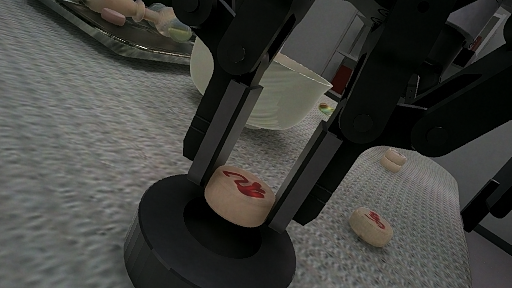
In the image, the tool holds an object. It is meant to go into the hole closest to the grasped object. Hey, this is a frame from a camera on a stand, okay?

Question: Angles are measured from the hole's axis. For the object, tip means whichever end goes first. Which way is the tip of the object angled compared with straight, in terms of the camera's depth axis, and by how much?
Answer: Toward the camera, 6.1°

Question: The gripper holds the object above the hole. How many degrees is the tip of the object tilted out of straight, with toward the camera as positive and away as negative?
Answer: +6.1°

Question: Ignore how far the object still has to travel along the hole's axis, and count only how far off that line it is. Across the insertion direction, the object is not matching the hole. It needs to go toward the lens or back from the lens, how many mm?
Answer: Toward the lens, 7.1 mm.

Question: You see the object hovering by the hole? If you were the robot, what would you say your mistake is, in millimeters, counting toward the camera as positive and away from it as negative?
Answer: -7.1 mm

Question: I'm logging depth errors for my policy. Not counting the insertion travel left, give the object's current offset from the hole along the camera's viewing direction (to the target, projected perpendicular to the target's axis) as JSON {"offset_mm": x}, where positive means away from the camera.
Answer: {"offset_mm": 7.1}
